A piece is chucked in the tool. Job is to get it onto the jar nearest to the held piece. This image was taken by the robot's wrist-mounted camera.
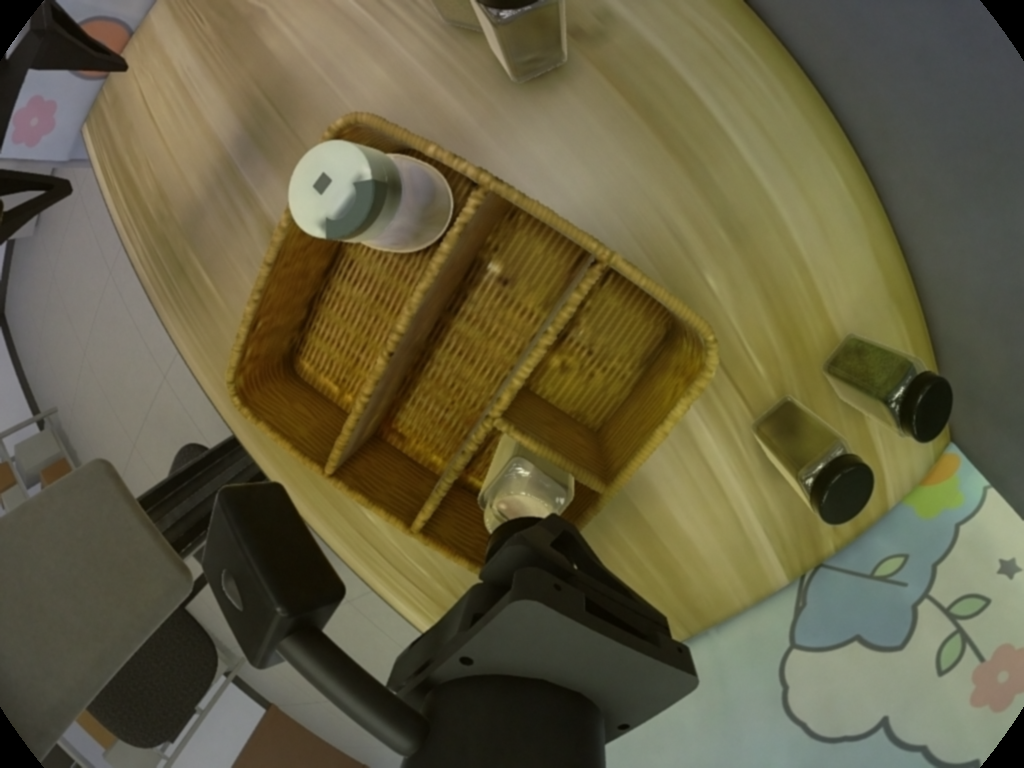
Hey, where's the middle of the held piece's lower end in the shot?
[530, 550]
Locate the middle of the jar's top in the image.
[520, 522]
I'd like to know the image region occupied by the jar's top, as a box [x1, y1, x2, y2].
[483, 491, 556, 549]
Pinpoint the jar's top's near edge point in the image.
[525, 491]
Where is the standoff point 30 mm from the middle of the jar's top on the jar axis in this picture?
[512, 560]
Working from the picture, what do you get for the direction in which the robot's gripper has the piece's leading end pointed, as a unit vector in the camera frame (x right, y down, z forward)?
[0.07, -0.31, 0.95]
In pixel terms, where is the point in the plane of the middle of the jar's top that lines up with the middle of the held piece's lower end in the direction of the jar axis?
[532, 535]
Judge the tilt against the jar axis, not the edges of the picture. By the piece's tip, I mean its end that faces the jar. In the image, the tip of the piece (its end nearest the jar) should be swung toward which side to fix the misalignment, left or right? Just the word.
right
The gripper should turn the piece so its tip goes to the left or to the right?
So the tip goes to the right.
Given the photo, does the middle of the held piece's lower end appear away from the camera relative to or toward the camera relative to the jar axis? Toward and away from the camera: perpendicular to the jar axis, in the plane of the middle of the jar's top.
Away
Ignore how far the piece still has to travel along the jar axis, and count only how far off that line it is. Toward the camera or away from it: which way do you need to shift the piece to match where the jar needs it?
Toward
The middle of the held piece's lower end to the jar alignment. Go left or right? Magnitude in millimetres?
Left, 7.7 mm
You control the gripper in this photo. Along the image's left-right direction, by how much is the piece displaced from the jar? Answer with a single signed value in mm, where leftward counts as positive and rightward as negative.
-7.7 mm
